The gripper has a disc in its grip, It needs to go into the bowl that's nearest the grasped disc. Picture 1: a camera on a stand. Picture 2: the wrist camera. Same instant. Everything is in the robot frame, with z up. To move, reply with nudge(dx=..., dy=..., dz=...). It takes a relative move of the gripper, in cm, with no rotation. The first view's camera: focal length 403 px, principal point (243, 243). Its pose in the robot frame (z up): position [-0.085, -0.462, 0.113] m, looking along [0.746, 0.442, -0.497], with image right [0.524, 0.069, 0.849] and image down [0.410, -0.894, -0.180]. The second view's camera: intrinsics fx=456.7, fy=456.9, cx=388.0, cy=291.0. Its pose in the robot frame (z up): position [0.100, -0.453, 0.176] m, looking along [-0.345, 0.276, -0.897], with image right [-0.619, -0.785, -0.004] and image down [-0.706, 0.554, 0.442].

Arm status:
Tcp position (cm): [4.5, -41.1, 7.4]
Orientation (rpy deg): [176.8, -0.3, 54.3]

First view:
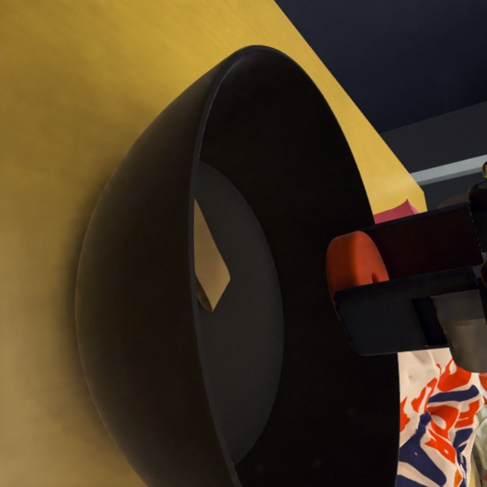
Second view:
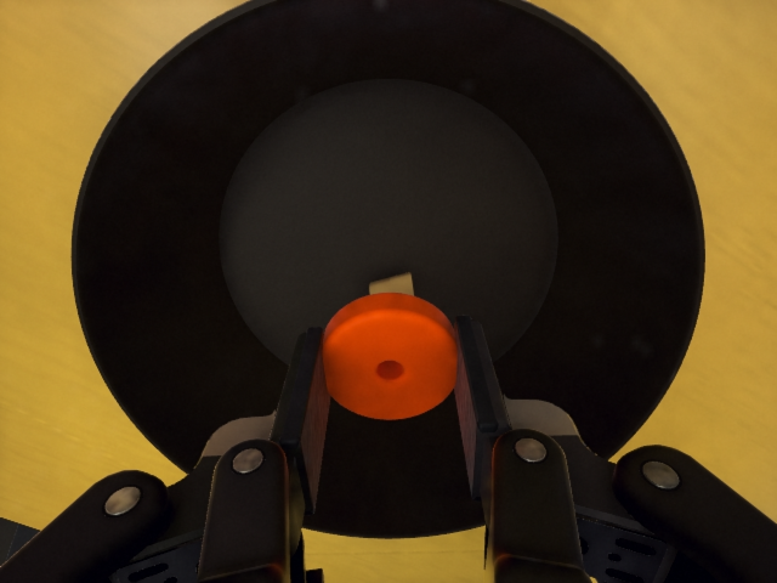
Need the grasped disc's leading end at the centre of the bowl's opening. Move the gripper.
nudge(dx=0.1, dy=0.0, dz=-0.3)

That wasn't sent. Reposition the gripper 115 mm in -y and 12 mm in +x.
nudge(dx=1.2, dy=-11.5, dz=0.0)
